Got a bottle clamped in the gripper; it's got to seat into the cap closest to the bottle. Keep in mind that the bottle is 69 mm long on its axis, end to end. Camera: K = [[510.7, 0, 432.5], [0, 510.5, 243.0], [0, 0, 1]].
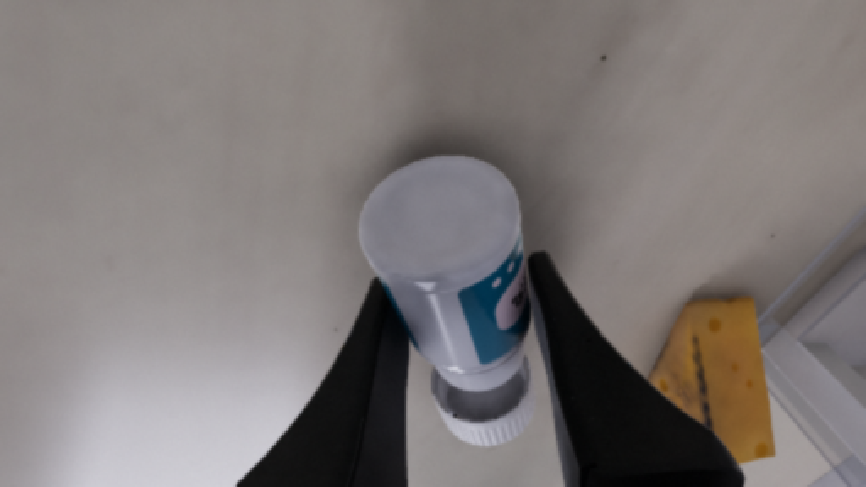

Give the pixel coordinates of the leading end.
(477, 345)
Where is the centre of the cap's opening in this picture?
(480, 374)
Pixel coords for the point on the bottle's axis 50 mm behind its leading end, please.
(449, 255)
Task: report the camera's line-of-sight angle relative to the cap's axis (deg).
32°
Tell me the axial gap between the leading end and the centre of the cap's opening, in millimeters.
17.0 mm
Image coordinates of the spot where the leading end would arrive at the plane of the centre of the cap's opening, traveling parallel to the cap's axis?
(486, 373)
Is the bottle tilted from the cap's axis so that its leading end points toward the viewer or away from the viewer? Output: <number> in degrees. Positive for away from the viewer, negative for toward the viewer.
8
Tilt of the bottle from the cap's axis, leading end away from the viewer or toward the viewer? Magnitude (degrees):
away, 8°
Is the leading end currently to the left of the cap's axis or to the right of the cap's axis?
right
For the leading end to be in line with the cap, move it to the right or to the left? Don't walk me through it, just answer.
left
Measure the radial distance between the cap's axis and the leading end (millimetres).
2.2 mm
